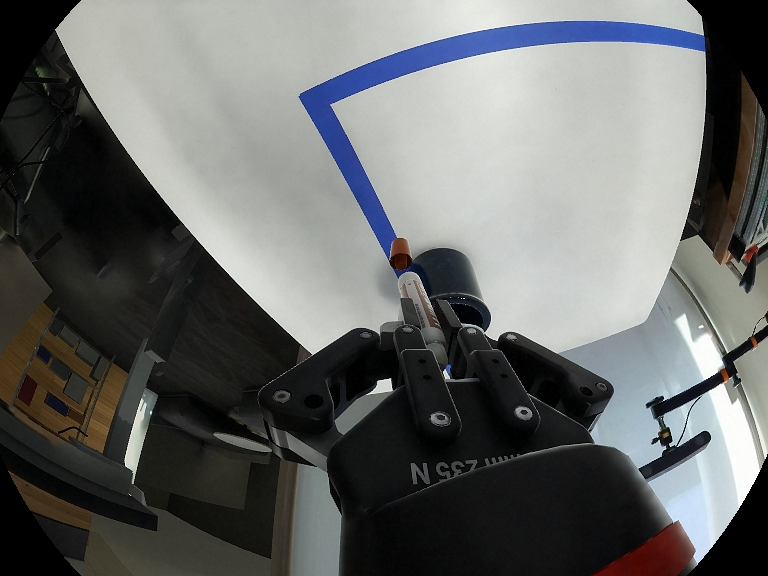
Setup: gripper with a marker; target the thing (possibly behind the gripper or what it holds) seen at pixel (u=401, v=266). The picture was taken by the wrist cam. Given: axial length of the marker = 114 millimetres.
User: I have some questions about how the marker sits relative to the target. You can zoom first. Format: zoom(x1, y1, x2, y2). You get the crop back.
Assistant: zoom(370, 220, 470, 320)
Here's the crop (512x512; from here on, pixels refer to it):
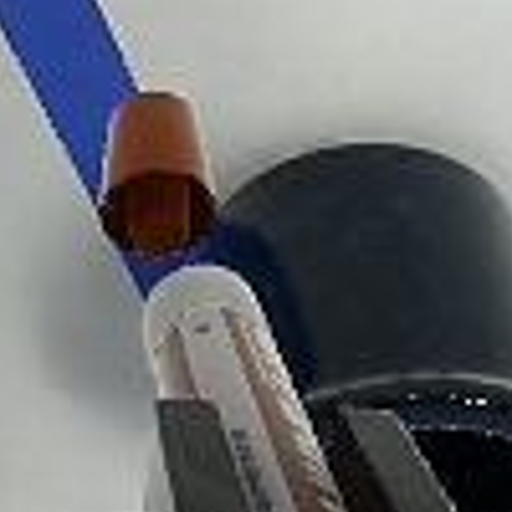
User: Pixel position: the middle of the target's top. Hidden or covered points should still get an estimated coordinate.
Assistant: x=159, y=238
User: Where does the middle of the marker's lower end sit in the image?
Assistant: x=199, y=319
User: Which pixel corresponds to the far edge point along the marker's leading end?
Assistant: x=205, y=372
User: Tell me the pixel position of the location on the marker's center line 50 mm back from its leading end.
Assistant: x=253, y=476
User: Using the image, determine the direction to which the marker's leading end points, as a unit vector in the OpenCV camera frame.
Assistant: [-0.05, -0.40, 0.92]
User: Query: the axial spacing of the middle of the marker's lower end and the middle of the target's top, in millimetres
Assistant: 11.3 mm
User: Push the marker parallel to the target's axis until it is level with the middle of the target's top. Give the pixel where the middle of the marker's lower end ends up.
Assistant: x=196, y=267
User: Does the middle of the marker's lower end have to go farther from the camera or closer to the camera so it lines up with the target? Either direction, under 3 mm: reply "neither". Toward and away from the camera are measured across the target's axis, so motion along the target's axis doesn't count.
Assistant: Closer
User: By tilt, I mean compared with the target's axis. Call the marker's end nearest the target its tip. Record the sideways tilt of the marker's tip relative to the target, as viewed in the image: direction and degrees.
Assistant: Left, 5.6°
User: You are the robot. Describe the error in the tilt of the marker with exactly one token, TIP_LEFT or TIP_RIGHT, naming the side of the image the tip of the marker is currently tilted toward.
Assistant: TIP_LEFT
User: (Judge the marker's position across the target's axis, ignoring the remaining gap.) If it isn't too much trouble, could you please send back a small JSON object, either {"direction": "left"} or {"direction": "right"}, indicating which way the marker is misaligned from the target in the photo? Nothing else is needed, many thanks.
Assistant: {"direction": "right"}
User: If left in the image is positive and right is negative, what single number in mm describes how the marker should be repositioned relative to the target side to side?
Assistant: +5.5 mm
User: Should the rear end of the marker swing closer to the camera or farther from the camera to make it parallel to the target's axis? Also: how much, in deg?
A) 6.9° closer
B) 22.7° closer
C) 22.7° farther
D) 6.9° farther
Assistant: C
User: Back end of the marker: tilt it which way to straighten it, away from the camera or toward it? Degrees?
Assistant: Away from the camera, 22.7°
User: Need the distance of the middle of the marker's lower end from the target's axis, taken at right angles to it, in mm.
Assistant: 8.6 mm
